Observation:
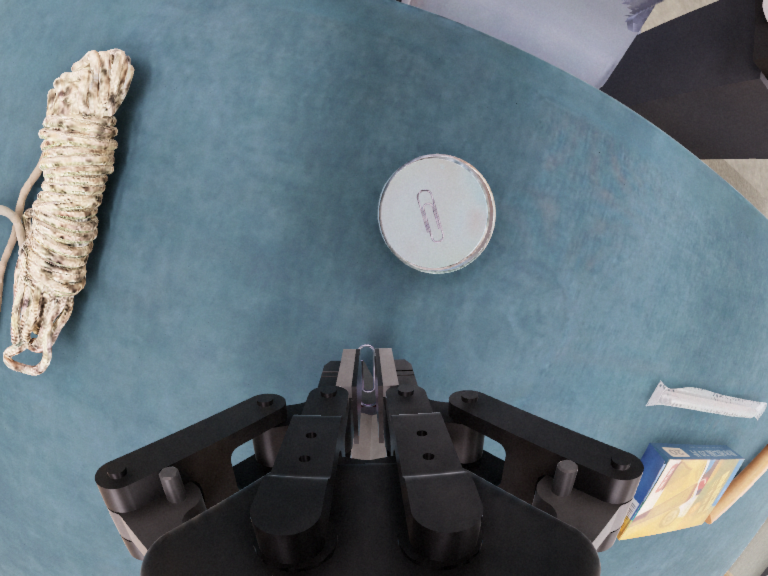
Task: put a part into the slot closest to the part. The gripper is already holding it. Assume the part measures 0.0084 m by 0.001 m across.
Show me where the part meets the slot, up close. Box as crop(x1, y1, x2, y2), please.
crop(330, 320, 430, 420)
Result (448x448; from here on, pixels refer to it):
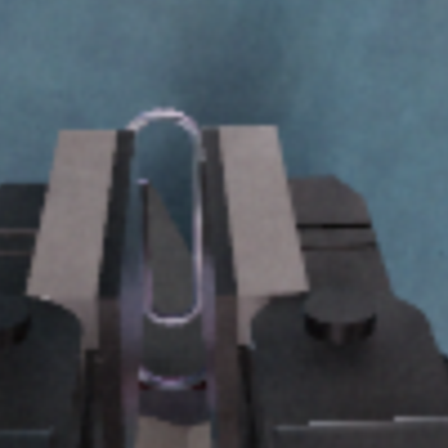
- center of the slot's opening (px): x=180, y=383
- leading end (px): x=175, y=389
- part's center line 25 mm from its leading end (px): x=167, y=147
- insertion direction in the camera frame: [-0.06, 0.97, 0.22]
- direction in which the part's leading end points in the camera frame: [0.02, 0.98, 0.20]
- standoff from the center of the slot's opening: 0.1 mm
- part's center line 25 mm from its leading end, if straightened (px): x=187, y=149
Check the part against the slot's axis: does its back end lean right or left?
left
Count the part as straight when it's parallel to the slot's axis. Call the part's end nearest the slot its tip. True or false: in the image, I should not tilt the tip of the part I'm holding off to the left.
False
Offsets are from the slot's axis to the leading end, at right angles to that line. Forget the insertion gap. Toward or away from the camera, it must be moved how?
Away from the camera
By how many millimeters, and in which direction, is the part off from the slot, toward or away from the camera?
1.5 mm toward the camera
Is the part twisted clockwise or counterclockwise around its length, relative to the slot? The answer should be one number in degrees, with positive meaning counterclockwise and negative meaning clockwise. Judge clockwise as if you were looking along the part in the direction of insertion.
-1
